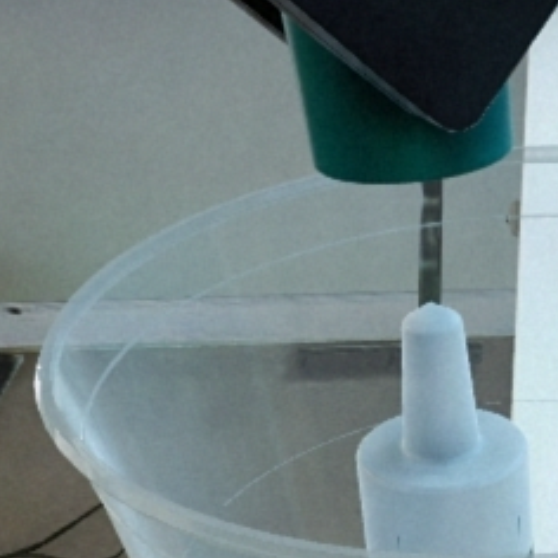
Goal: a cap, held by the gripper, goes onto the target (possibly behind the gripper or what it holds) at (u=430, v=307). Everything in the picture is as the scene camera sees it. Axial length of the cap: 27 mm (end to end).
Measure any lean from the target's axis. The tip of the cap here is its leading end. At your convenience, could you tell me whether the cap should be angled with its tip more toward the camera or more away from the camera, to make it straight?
Away
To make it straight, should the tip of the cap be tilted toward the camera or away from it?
The tip should be tilted 3° away from the camera.
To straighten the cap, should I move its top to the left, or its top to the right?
Top to the right
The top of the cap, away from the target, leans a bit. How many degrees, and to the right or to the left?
3° to the left
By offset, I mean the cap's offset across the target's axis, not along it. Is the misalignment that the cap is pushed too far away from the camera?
No
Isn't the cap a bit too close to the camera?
Yes
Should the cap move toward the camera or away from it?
away
